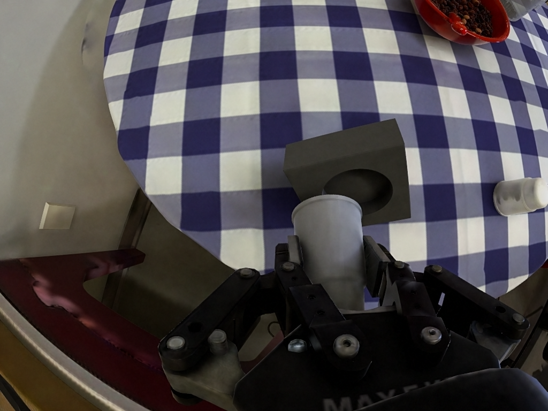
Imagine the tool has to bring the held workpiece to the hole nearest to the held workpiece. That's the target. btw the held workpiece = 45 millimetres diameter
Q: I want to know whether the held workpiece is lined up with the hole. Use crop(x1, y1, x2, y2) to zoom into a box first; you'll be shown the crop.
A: crop(190, 120, 420, 350)
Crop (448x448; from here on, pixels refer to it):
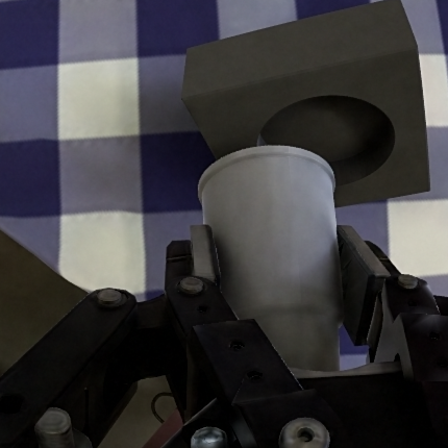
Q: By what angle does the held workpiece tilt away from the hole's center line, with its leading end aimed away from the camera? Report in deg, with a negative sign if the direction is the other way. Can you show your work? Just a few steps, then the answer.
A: Leading end at (266, 186)
50 mm back along its center line: (277, 333)
If it were straight, that would be at (265, 330)
The difference has a component of 4.0 px away from the camera
At about 1.27 px/mm, that's 4.0 / 1.27 = 3.1 mm
Its tail end leans asin(3.1 / 50) = 4° that way, so its leading end points toward the camera
Final answer: -4
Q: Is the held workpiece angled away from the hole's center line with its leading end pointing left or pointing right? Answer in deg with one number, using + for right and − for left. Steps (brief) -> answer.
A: Leading end at (266, 186)
50 mm back along its center line: (277, 333)
If it were straight, that would be at (265, 330)
The difference has a component of 11.5 px right
At about 3.53 px/mm, that's 11.5 / 3.53 = 3.3 mm
Its tail end leans asin(3.3 / 50) = 4° that way, so its leading end points left
Final answer: -4
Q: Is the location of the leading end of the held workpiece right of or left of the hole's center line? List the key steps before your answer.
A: Leading end at (266, 186), hole at (326, 145)
Gap along the axis ≈ 16.1 mm
Pushed straight in, it lands at (265, 149)
Its miss has a component of 60.8 px left
Scale that way ≈ 2.88 px/mm
Offset = 60.8 / 2.88 = 21.1 mm
Final answer: left
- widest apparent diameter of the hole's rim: 139 px
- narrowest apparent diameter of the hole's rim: 91 px
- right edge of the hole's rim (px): (395, 141)
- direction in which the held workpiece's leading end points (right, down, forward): [0.03, -0.82, 0.58]
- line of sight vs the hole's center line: 50°
